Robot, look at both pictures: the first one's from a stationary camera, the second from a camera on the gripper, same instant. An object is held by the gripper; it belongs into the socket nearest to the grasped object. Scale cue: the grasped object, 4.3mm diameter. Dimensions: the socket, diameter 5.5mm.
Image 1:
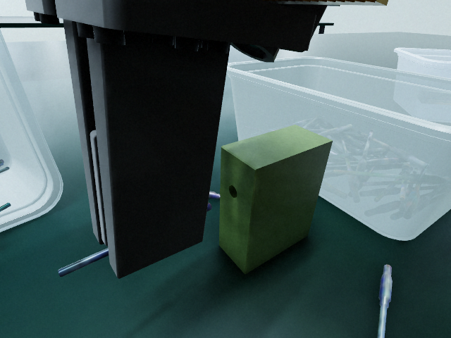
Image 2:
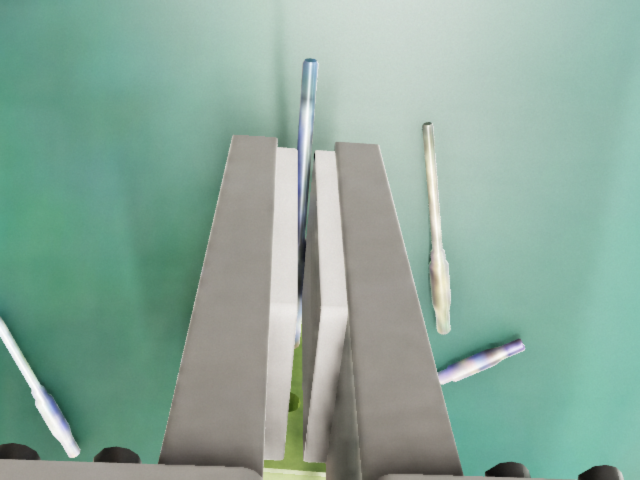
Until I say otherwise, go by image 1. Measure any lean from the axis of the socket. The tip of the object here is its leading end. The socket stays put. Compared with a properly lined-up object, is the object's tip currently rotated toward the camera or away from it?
The tip is rotated 4° away from the camera.
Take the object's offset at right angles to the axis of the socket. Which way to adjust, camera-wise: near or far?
Near.
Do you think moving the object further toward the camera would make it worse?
No
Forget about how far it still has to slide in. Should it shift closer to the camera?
Yes
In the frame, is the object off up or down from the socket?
down
